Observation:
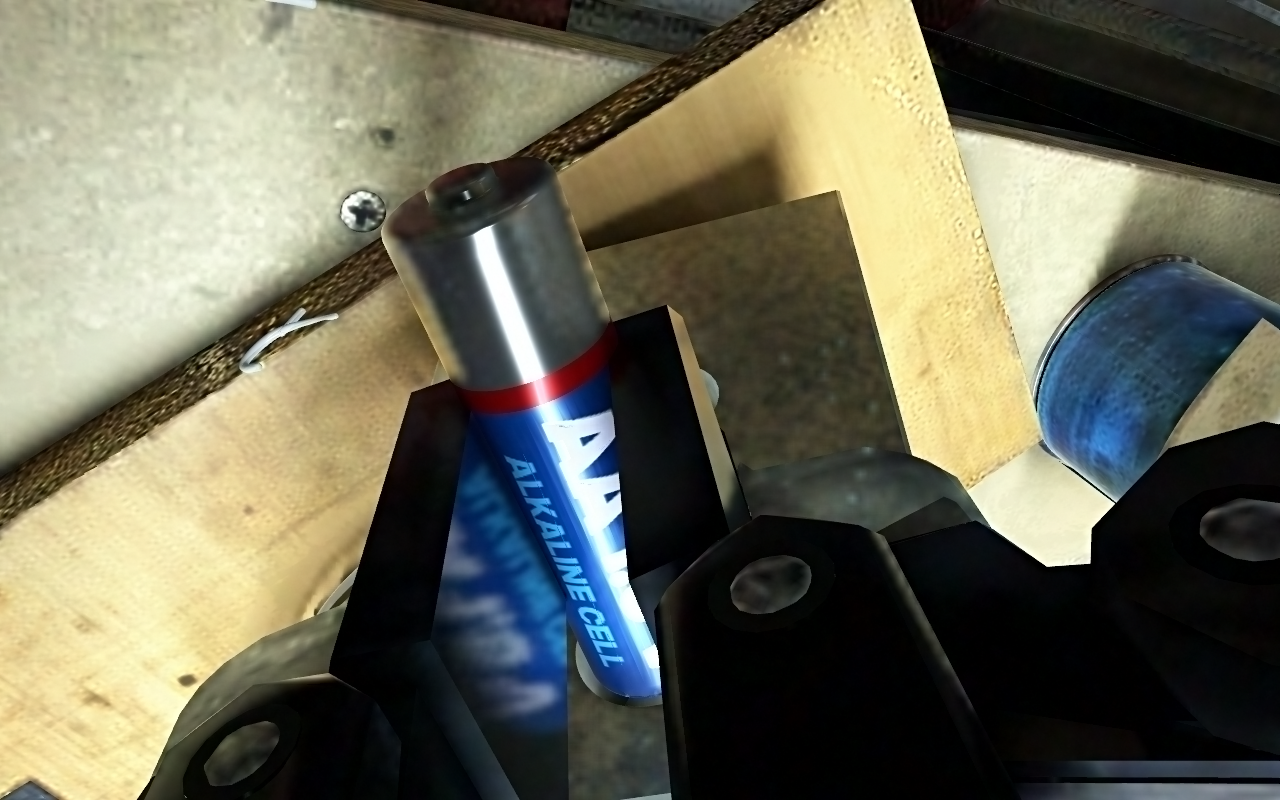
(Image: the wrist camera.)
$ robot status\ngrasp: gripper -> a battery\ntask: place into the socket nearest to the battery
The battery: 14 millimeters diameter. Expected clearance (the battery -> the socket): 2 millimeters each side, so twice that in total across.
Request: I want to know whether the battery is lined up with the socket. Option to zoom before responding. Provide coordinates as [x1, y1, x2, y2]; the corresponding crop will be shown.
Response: [210, 40, 970, 800]
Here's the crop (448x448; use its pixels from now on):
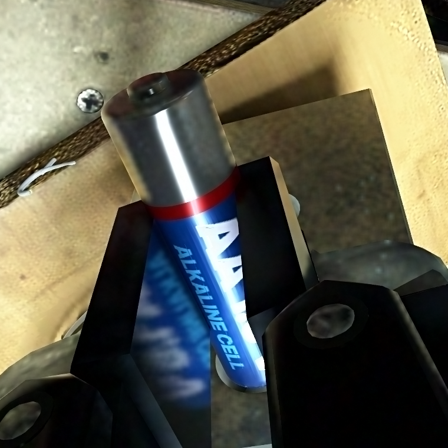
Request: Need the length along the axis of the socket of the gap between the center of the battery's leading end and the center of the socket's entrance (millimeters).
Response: 8 mm
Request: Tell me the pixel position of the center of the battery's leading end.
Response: (264, 356)
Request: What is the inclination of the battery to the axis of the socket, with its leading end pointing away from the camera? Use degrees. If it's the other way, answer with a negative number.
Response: -6
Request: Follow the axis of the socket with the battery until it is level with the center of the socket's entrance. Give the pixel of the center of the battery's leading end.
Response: (277, 385)
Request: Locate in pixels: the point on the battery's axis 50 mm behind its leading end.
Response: (146, 83)
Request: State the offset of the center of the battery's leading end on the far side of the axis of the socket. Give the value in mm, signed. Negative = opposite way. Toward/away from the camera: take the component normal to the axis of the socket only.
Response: -9
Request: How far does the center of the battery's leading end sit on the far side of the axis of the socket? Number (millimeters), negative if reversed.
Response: -9
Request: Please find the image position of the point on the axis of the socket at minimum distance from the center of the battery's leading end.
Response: (248, 322)
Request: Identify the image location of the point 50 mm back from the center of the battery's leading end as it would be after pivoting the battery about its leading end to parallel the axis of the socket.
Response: (149, 99)
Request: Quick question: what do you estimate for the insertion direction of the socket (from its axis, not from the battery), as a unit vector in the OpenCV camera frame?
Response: [0.28, 0.75, 0.59]
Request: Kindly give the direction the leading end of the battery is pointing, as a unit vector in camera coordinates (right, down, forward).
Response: [0.31, 0.81, 0.50]
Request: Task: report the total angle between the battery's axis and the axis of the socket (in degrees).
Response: 7 deg
